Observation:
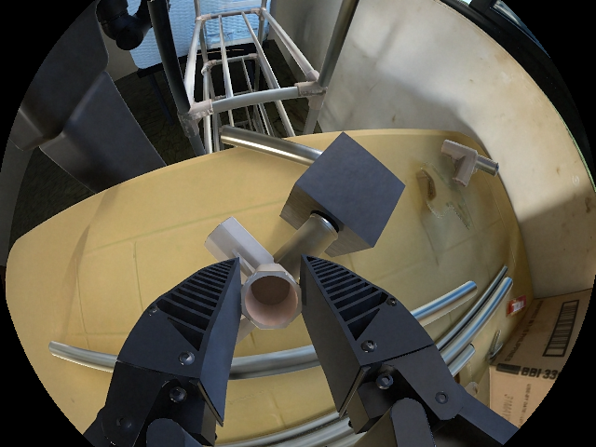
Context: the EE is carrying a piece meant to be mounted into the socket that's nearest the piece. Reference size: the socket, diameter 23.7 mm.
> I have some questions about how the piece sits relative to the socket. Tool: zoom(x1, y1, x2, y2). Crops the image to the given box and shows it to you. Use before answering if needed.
zoom(220, 160, 410, 350)
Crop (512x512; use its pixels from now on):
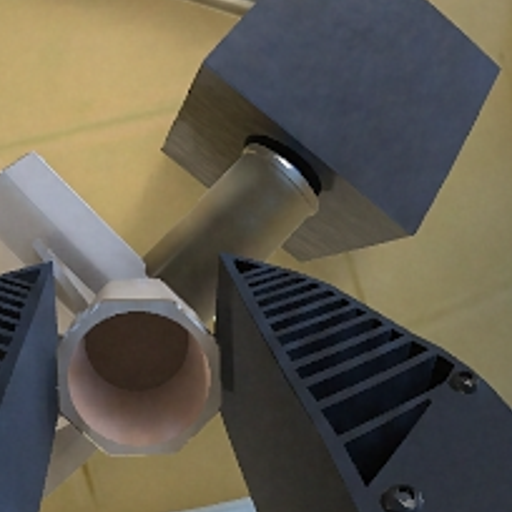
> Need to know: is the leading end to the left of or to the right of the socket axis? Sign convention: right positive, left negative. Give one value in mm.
2.1
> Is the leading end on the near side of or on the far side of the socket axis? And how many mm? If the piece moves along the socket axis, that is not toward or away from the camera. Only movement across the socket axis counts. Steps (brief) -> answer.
Leading end at (290, 169), socket at (282, 166)
Gap along the axis ≈ 2.7 mm
Pushed straight in, it lands at (296, 160)
Its miss has a component of 13.5 px to the near side
Scale that way ≈ 1.64 px/mm
Offset = 13.5 / 1.64 = 8.2 mm
Answer: near side, 8.2 mm
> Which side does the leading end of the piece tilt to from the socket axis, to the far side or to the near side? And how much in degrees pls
near side, 8°
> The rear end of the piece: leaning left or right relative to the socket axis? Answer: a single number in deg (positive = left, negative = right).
7
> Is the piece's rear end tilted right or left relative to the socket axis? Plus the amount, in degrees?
left, 7°
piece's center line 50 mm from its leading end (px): (143, 322)
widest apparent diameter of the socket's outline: 93 px
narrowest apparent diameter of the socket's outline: 37 px
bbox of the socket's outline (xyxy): [244, 134, 321, 196]
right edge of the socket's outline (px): (319, 194)
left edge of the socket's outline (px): (244, 139)
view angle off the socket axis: 67°
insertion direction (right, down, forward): [0.59, -0.74, 0.32]
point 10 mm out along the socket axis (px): (260, 196)
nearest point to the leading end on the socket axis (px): (276, 174)
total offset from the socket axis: 8.5 mm
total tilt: 10°
